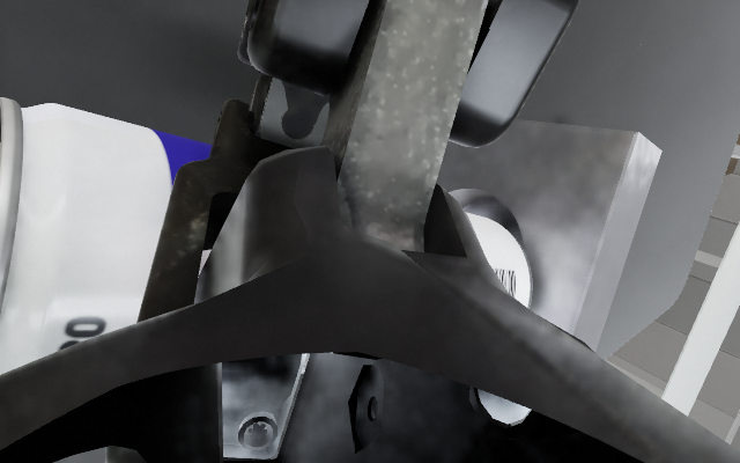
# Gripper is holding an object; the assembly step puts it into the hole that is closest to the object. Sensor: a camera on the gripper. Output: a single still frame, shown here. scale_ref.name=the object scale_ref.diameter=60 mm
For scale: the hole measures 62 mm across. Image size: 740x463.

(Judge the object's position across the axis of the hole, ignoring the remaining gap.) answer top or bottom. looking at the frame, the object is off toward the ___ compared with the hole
bottom
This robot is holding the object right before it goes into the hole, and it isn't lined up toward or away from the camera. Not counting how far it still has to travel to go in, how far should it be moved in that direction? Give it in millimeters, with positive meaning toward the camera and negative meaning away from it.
-8.6 mm
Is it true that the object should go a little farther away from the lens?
Yes
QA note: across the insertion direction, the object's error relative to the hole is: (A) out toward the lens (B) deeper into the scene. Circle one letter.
A
